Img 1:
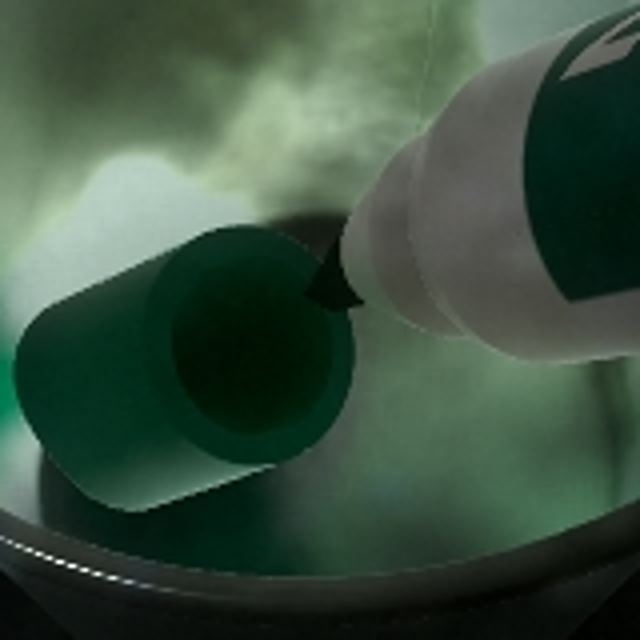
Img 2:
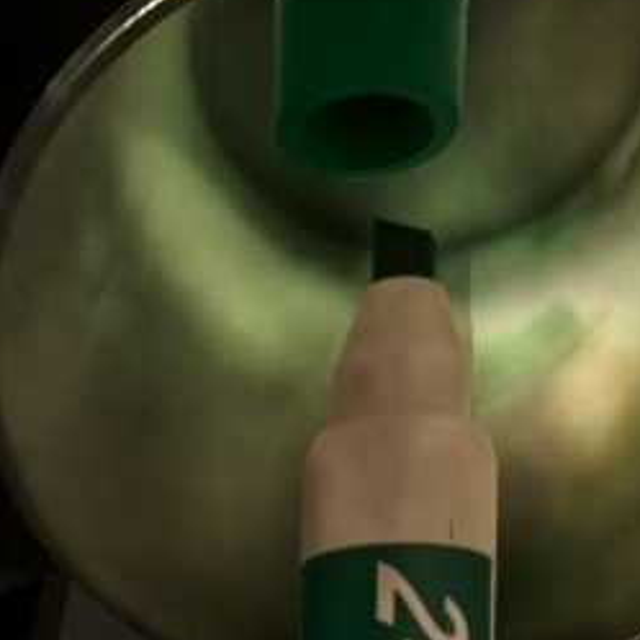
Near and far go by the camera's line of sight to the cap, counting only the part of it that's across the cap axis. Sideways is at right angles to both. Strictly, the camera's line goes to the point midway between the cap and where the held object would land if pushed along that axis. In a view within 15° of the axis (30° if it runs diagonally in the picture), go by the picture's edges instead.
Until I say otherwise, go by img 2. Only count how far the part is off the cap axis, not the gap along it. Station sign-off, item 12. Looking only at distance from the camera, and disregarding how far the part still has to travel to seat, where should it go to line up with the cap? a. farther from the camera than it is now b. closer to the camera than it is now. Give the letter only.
a
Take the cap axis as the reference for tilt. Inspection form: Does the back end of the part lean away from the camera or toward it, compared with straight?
The back end leans 4° away from the camera.
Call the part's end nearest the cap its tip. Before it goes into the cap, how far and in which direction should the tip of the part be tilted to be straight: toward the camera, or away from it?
4° away from the camera
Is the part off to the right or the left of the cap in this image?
The right
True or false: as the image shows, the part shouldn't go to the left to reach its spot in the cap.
False
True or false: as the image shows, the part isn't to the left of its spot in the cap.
True
